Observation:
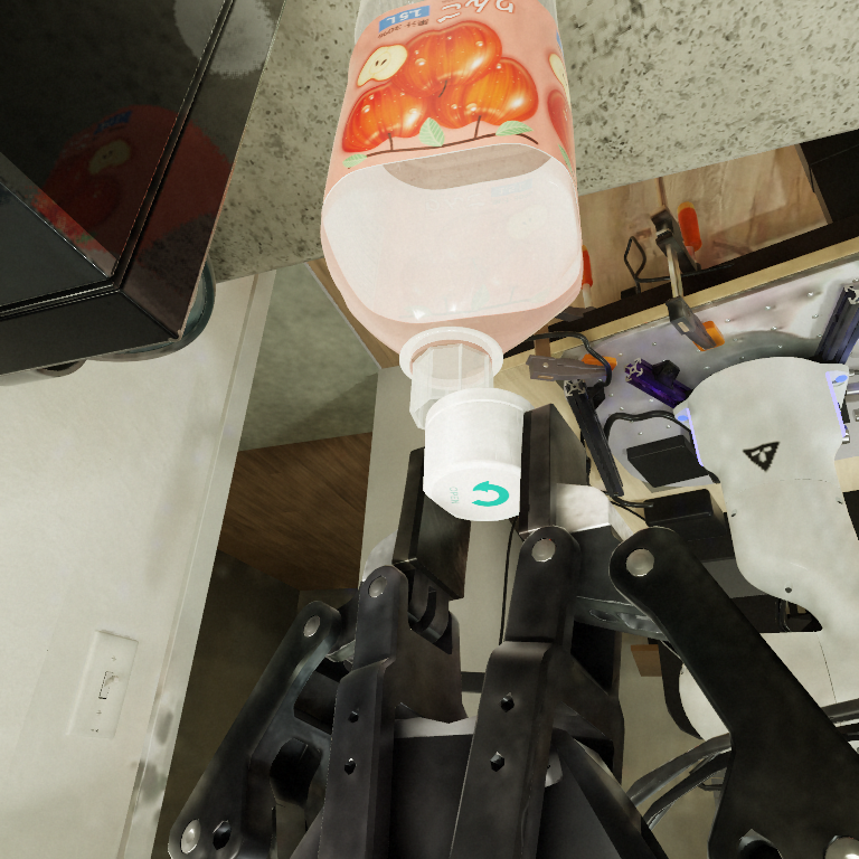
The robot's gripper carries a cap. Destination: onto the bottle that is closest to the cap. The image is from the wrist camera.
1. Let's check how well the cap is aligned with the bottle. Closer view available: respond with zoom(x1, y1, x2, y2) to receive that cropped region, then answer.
zoom(340, 300, 620, 580)
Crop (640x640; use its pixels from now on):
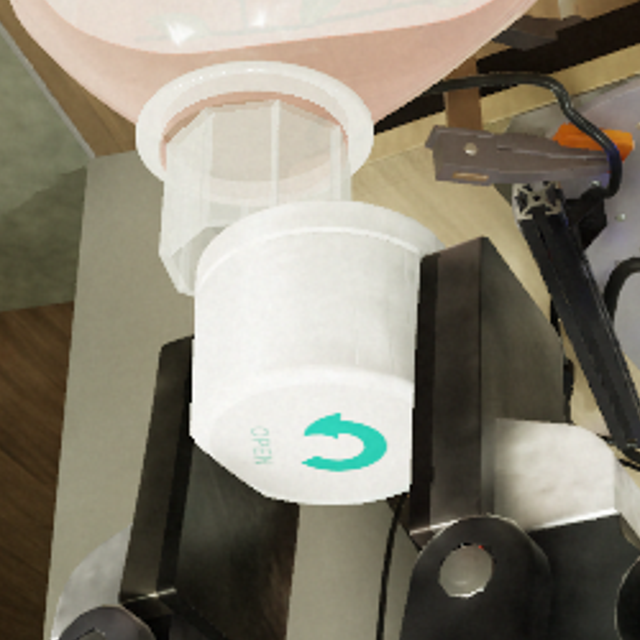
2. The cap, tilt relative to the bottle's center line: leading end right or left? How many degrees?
Right, 1°
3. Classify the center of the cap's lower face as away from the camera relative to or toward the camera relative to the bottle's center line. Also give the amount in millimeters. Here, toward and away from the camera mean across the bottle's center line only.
Toward, 10.7 mm
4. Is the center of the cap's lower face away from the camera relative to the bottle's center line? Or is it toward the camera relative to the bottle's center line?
Toward
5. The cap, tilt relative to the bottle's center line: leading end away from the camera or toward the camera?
Away
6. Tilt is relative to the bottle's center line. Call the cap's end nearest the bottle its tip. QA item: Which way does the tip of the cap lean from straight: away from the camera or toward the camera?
The tip leans 7° away from the camera.
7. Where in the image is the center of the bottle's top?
(257, 266)
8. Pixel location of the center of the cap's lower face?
(324, 280)
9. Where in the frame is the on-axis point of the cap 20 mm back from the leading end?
(322, 422)
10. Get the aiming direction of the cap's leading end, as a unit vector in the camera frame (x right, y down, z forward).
[0.06, -0.80, 0.59]
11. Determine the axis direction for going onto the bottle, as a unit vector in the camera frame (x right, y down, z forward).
[0.04, -0.87, 0.49]
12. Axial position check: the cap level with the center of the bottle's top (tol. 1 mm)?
No
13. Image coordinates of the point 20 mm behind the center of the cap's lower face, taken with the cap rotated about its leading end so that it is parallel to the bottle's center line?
(323, 433)
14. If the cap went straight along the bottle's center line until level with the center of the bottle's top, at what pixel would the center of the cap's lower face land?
(324, 223)
